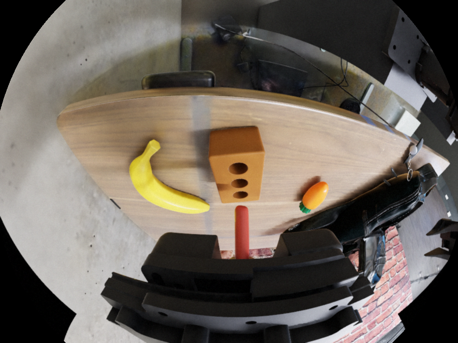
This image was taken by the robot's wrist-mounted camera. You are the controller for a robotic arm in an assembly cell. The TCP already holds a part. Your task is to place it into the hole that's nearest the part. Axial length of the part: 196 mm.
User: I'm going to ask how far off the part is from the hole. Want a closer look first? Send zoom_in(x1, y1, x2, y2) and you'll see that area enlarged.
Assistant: zoom_in(170, 160, 290, 280)
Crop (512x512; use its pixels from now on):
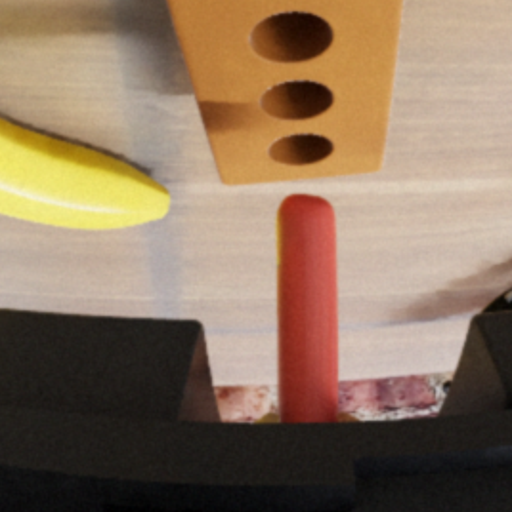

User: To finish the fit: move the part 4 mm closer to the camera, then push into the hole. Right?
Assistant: Not yet. Tilt the part's back end 8 deg right, pivoting on its leading end. Then make that move, and push it straight in.
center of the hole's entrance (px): [296, 101]
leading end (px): [305, 198]
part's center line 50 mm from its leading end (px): [291, 390]
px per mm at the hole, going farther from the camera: 2.0
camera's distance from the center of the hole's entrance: 19.0 cm
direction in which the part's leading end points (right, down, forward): [0.09, -0.78, 0.62]
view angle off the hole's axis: 57 deg
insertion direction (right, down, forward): [-0.04, -0.79, 0.61]
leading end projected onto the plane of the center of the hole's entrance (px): [296, 110]
